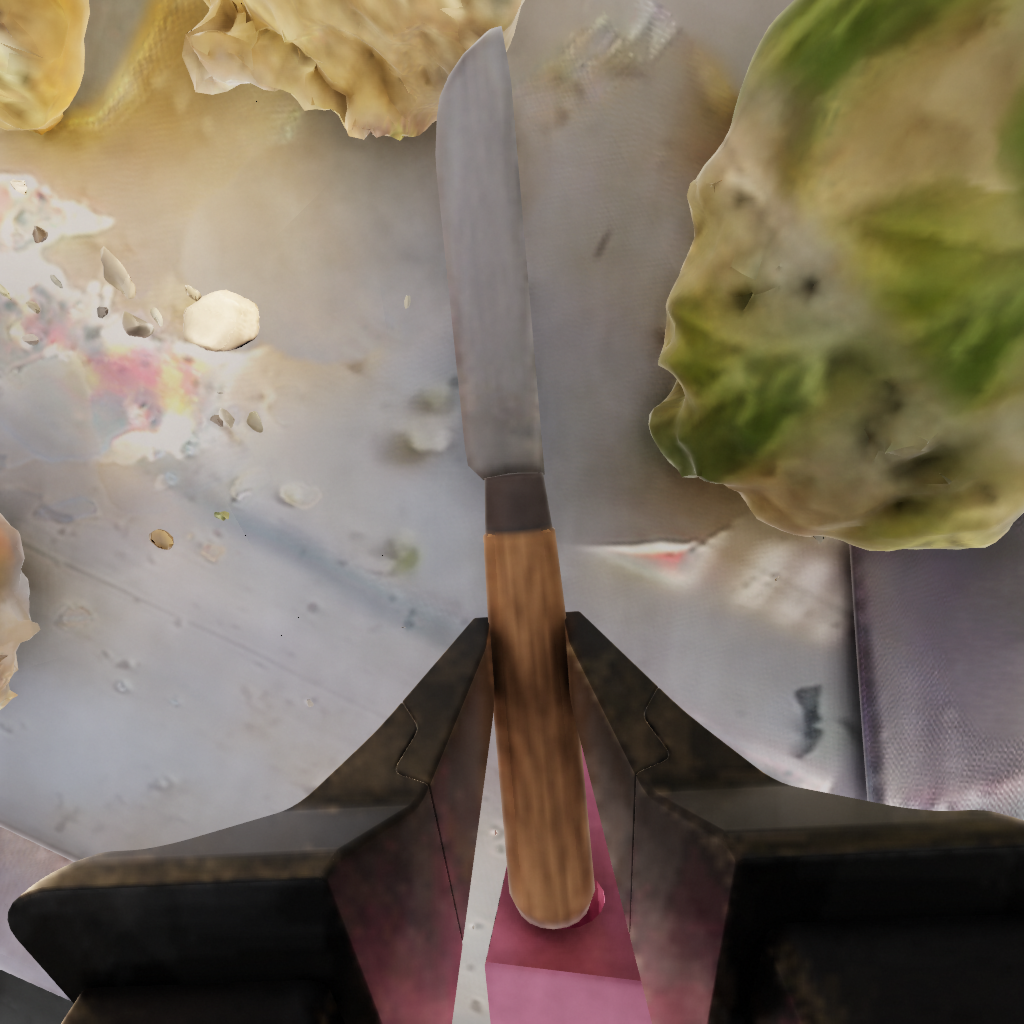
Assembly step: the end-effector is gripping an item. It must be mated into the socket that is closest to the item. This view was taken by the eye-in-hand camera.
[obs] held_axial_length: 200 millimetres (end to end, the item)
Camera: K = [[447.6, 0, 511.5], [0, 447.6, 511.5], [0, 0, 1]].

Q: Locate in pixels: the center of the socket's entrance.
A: (561, 896)
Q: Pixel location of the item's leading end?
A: (553, 905)
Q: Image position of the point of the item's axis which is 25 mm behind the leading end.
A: (544, 813)
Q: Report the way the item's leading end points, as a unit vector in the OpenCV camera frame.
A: [0.10, 0.99, 0.10]
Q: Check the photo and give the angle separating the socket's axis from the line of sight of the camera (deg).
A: 44
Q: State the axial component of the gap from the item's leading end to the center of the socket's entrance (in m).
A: 0.0030
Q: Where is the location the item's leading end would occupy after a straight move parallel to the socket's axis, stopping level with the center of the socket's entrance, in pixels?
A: (554, 916)
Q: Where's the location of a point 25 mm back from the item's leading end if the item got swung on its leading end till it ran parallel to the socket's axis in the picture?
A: (545, 812)
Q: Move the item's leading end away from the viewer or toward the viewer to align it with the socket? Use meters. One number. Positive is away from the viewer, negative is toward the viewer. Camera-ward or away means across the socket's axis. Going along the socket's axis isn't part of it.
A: +0.0050
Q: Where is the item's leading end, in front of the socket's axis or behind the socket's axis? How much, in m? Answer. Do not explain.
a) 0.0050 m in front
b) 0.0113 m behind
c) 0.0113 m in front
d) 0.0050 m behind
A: a
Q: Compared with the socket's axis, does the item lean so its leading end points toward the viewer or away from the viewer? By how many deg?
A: 1° away
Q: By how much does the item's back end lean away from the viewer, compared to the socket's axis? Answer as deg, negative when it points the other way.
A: -1
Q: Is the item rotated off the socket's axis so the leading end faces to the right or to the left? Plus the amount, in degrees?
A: 0°
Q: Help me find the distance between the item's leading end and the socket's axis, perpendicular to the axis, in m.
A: 0.0055
